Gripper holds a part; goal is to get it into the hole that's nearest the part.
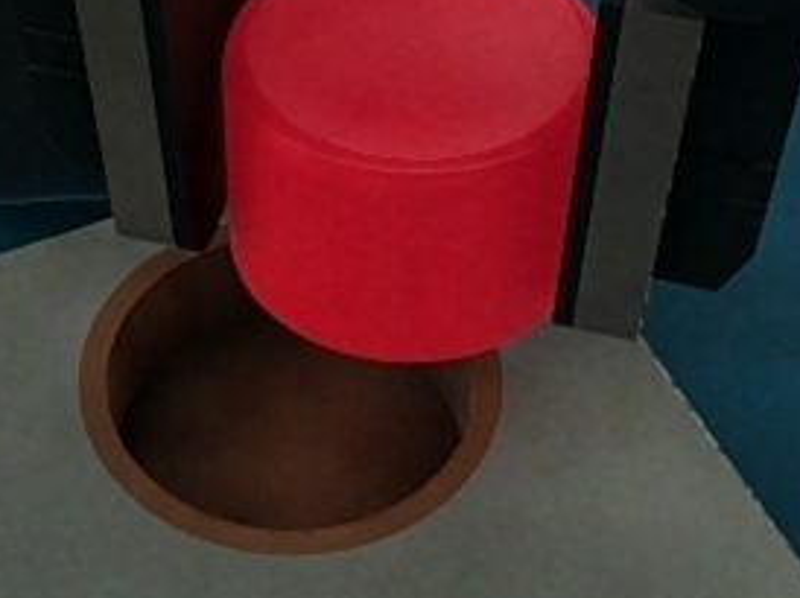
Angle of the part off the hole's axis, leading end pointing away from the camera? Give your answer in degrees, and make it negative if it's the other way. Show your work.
If it were straight, the part would be seen about 41° from end-on
It's seen about 45° from end-on
Its back end leans 45 - 41 = 4° farther from the camera, so its leading end points closer to the camera
=> -4

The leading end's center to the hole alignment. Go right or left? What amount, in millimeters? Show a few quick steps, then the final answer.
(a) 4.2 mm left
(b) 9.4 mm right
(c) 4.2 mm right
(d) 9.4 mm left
Leading end at (406, 228), hole at (290, 374)
Gap along the axis ≈ 13.0 mm
Pushed straight in, it lands at (398, 323)
Its miss has a component of 105.7 px right
Scale that way ≈ 11.19 px/mm
Offset = 105.7 / 11.19 = 9.4 mm
=> d

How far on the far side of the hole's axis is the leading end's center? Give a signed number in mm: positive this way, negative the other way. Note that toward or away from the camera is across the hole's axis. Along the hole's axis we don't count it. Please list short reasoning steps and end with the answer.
Leading end at (406, 228), hole at (290, 374)
Gap along the axis ≈ 13.0 mm
Pushed straight in, it lands at (398, 323)
Its miss has a component of 56.3 px farther from the camera
Scale that way ≈ 8.84 px/mm
Offset = 56.3 / 8.84 = 6.4 mm
=> +6.4

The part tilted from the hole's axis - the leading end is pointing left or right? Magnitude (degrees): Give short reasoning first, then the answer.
Leading end at (406, 228)
20 mm back along its center line: (415, 46)
If it were straight, that would be at (421, 57)
The difference has a component of 6.1 px left
At about 12.98 px/mm, that's 6.1 / 12.98 = 0.5 mm
Its back end leans asin(0.5 / 20) = 1° that way, so its leading end points right
=> right, 1°
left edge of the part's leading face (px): (230, 223)
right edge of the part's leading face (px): (585, 234)
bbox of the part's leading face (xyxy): [230, 110, 584, 361]
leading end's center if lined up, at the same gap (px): (291, 281)
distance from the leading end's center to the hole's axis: 11.4 mm
